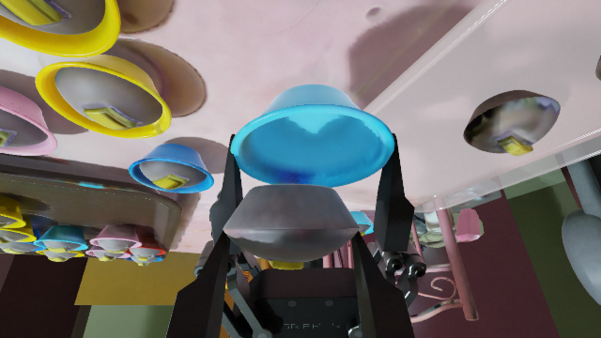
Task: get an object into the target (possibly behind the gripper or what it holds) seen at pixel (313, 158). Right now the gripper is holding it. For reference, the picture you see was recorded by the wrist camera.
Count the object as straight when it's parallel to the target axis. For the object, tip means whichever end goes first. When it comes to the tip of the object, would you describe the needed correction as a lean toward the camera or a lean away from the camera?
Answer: Away
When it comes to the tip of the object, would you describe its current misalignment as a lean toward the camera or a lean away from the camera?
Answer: Toward
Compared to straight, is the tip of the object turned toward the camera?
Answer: Yes
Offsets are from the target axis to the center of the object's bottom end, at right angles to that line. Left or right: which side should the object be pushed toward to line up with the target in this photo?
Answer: right
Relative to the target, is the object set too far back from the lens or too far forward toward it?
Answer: Too far back from the lens, 7 mm.
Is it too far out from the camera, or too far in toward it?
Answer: Too far out from the camera, 7 mm.
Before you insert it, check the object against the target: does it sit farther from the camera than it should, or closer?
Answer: Farther
